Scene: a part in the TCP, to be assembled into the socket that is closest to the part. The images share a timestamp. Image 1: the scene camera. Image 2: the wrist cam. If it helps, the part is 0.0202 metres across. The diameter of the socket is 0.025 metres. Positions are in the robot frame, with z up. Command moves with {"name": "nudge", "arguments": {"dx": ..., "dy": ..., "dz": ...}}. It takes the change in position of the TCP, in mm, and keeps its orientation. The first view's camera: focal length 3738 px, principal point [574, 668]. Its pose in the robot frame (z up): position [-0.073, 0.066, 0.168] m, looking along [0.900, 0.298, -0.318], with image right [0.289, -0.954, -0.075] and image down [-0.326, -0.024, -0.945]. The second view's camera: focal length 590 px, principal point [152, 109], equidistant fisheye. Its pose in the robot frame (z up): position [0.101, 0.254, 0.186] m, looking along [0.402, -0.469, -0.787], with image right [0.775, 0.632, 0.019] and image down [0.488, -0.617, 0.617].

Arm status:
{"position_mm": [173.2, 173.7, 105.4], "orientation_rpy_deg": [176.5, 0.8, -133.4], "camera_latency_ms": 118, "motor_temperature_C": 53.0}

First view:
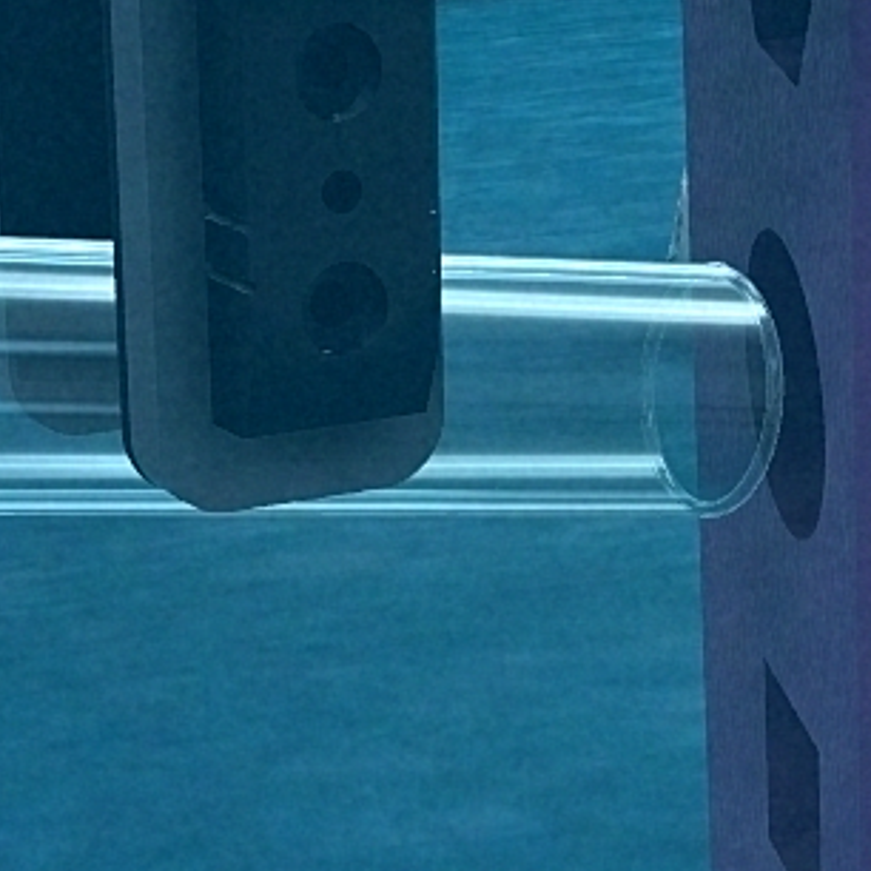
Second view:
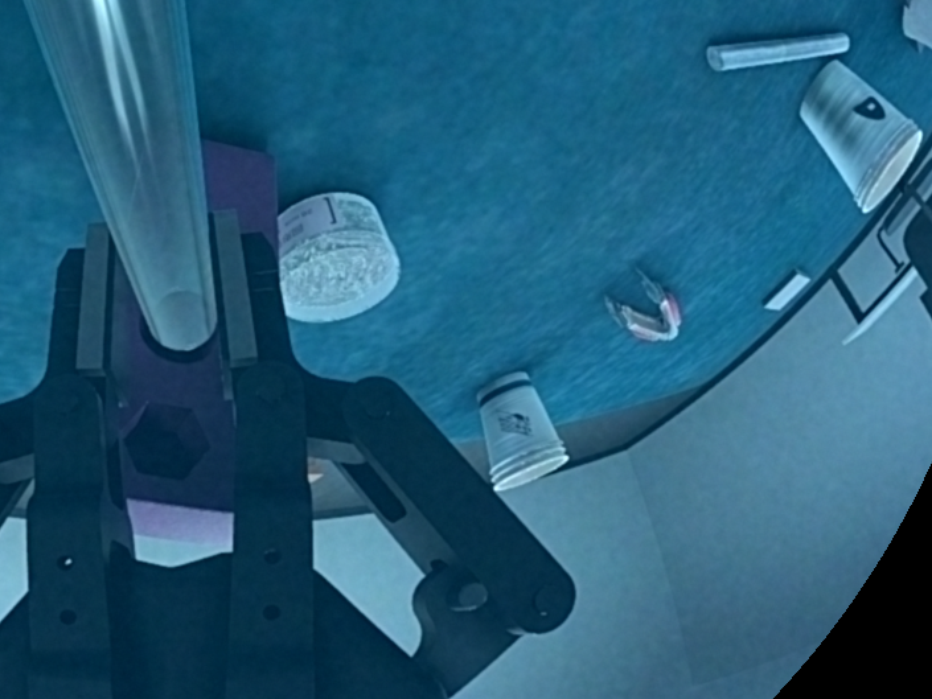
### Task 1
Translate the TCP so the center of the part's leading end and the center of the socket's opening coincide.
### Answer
{"name": "nudge", "arguments": {"dx": 3.0, "dy": -4.8, "dz": -0.4}}
